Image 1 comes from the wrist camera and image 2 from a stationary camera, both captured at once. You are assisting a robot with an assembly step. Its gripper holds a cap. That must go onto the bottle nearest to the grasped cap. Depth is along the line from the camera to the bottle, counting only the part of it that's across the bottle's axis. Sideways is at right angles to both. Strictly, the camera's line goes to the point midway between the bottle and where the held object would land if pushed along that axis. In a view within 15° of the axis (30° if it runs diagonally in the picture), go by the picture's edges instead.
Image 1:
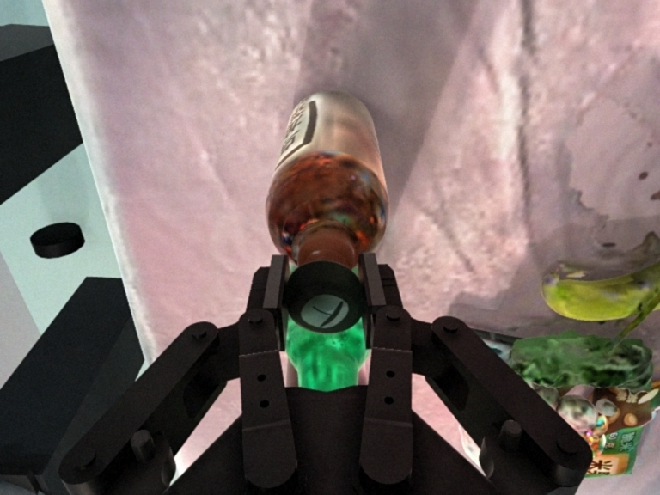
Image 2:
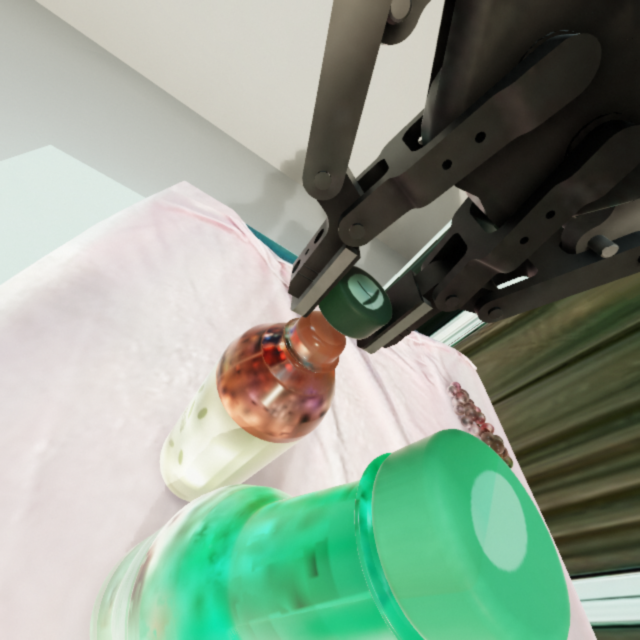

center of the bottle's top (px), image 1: [325, 268]
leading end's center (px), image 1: [324, 284]
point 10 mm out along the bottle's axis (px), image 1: [325, 282]
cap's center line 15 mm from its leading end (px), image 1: [324, 310]
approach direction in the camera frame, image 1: [0.00, -0.54, 0.84]
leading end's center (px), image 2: [342, 310]
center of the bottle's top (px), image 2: [329, 326]
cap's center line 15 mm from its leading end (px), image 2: [365, 291]
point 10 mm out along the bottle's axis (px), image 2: [342, 313]
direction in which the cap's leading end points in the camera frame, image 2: [-0.57, 0.52, 0.64]
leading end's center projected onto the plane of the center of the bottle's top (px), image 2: [328, 326]
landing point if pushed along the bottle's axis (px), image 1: [324, 268]
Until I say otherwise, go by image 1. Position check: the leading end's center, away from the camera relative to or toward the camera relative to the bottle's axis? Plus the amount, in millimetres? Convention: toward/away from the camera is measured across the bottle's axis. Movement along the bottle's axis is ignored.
0 mm
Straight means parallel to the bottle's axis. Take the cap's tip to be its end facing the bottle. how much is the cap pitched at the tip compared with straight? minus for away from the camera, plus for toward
+7°
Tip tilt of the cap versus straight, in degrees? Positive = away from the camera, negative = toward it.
-7°
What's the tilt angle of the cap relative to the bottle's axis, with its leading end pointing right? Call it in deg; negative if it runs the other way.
-1
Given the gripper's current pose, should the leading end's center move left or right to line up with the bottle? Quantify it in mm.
right, 1 mm
